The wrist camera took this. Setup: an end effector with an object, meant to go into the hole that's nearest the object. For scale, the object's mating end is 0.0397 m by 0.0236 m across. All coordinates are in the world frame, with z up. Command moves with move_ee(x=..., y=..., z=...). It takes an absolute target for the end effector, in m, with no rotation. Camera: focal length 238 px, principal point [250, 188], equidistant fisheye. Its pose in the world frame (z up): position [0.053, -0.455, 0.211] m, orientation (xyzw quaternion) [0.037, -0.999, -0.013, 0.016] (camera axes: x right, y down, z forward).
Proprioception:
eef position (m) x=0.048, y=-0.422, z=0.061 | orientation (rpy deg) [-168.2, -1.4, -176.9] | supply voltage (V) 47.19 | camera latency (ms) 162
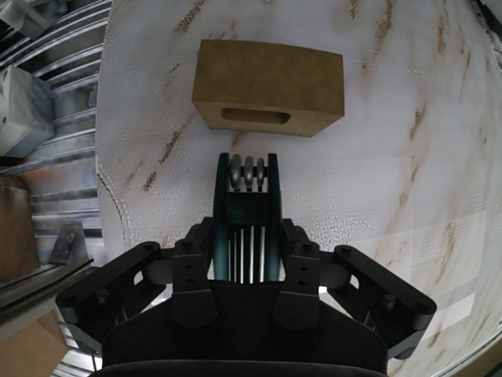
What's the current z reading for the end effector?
0.061 m
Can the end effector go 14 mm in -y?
move_ee(x=0.048, y=-0.436, z=0.061)
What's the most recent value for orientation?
[-168.2, -1.4, -176.9]
